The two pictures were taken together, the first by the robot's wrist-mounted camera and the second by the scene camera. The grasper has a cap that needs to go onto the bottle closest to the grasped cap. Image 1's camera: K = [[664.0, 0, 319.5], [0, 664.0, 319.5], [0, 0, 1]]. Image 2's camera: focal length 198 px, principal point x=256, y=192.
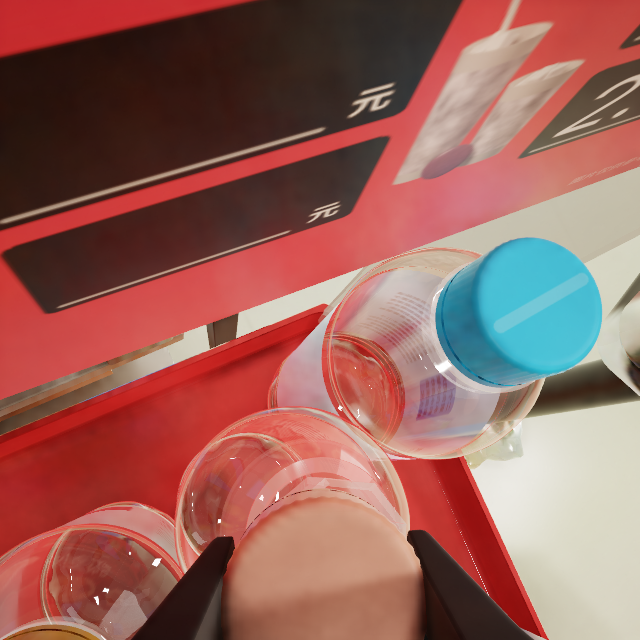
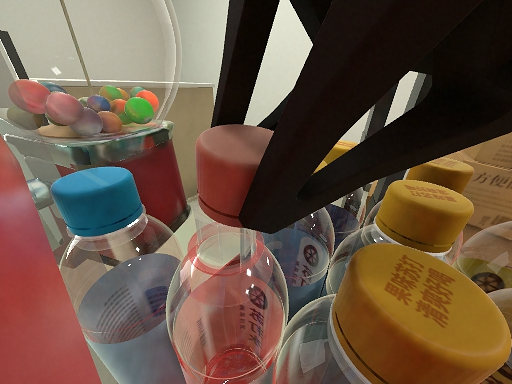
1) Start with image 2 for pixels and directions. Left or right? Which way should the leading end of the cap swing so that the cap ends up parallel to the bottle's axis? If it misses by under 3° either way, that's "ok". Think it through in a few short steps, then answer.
Leading end at x=241, y=195
20 mm back along its center line: x=247, y=141
If it were straight, that would be at x=241, y=138
The difference has a component of 5.1 px right
At about 3.4 px/mm, that's 5.1 / 3.4 = 1.5 mm
Its back end leans asin(1.5 / 20) = 4° that way, so its leading end points left
=> Right
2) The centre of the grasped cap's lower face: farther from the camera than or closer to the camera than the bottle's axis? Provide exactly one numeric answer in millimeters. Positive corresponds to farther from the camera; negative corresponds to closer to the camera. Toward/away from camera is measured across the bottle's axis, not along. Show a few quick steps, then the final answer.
Image 2: leading end at x=241, y=195, bottle at x=224, y=206
Image 1: leading end at x=320, y=580, bottle at x=344, y=545
Let g be the gap along the axis, d the offset away from image 2's camera, and s the offset to the right in image 2
s ≈ 6.3 mm
In image 2 it looks 3.1 mm out along the axis: 0.84 g + 0.54 d - 0.03 s = 3.1
In image 1 it looks -1.5 mm out along the axis: 0.26 g + 0.96 d + 0.07 s = -1.5
Solving: g = 6.3 mm, d = -3.7 mm
=> -3.7
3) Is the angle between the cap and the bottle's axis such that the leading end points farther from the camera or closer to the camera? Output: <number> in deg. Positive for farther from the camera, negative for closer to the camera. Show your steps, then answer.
If it were straight, the cap would be seen about 60° from end-on
It's seen about 51° from end-on
Its back end leans 60 - 51 = 9° closer to the camera, so its leading end points farther from the camera
=> 9
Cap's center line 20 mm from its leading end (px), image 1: x=324, y=606
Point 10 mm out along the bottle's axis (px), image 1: x=358, y=552
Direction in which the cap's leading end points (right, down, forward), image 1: [-0.03, 0.20, 0.98]
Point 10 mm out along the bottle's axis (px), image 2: x=223, y=182
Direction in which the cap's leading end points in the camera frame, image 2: [-0.12, 0.79, 0.60]
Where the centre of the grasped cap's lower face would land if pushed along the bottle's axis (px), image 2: x=242, y=210
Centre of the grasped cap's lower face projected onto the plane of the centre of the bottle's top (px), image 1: x=313, y=574
